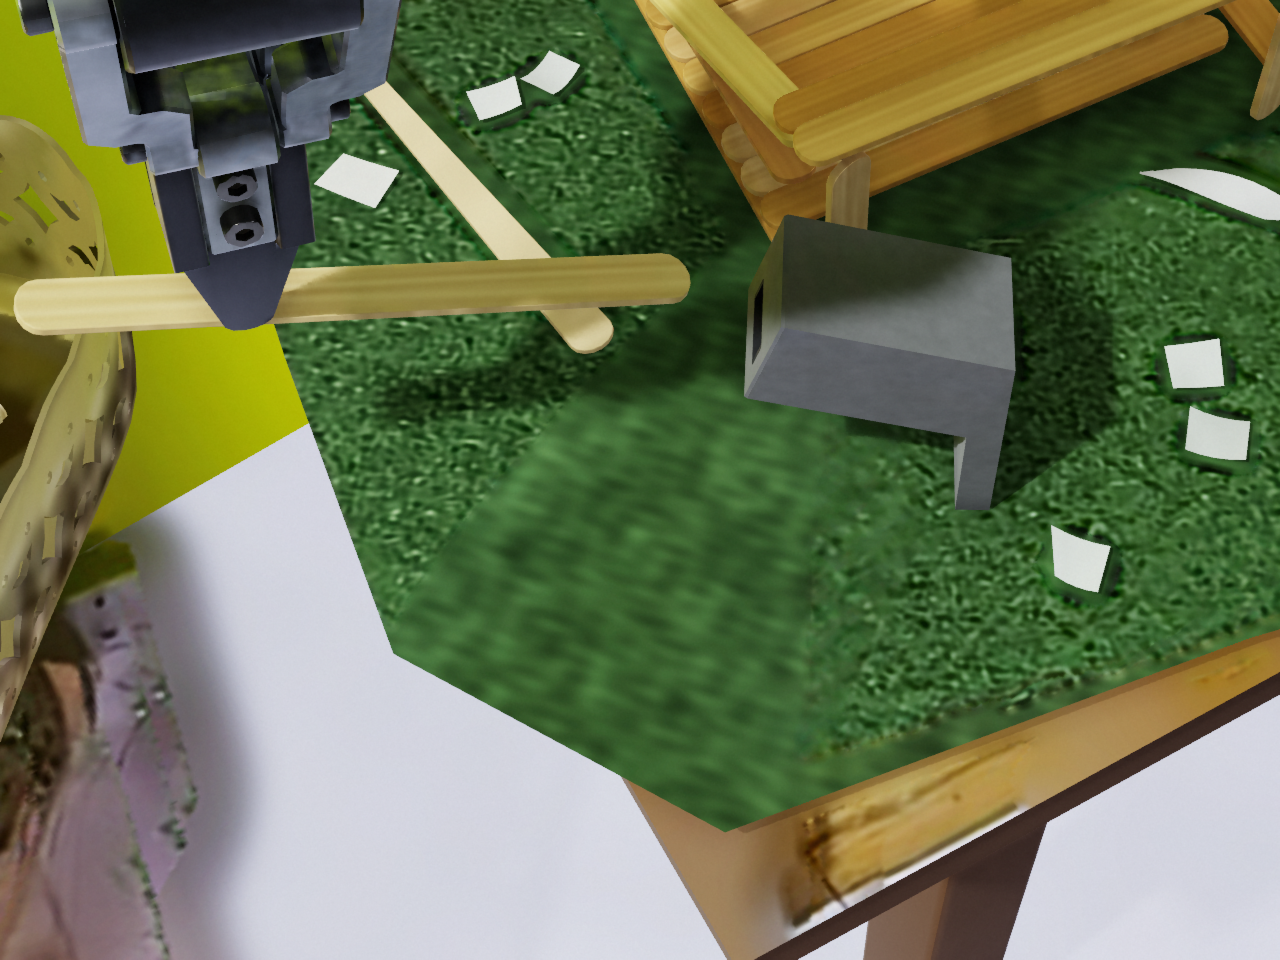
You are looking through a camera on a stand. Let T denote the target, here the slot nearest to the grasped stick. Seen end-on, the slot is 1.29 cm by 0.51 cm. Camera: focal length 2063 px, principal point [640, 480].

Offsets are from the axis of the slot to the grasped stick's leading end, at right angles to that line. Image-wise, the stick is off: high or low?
High
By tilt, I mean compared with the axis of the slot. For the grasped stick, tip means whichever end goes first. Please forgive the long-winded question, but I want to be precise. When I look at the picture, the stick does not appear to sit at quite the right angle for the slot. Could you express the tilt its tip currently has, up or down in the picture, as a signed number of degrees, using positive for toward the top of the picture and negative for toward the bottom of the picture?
+12.4°
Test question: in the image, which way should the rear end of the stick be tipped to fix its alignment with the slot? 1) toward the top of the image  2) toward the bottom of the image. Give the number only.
1
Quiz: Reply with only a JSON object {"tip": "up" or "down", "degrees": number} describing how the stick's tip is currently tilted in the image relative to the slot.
{"tip": "up", "degrees": 12.4}
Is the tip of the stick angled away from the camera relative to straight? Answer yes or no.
yes
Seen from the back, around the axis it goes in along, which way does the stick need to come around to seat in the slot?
Clockwise
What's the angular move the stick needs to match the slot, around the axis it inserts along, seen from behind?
3.6 degrees clockwise
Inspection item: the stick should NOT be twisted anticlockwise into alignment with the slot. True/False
True
